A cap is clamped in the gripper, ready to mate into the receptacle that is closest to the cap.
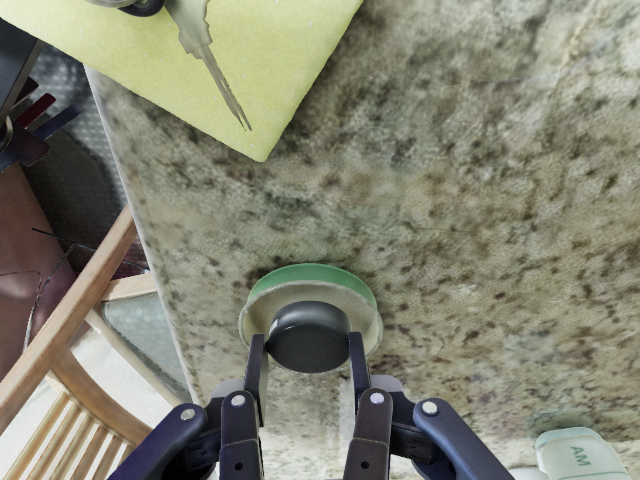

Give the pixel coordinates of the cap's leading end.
(311, 327)

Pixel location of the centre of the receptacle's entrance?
(310, 333)

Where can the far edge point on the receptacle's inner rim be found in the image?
(308, 372)

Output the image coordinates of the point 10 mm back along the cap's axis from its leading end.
(310, 344)

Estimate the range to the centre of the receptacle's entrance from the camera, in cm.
20.8 cm

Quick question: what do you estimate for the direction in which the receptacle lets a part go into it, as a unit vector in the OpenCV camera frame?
[0.03, -0.63, 0.78]

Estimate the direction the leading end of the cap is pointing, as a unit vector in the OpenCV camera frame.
[0.01, -0.63, 0.78]

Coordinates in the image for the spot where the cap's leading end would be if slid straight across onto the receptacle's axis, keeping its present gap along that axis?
(310, 337)

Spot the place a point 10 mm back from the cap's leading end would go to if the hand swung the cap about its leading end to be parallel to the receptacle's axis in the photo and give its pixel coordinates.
(310, 344)

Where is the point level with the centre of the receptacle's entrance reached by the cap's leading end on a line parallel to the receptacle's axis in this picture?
(311, 323)

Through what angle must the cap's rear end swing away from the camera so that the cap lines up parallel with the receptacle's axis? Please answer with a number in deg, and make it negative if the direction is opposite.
0

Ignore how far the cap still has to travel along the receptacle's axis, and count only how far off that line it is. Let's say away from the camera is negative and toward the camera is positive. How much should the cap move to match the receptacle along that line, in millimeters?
-8 mm
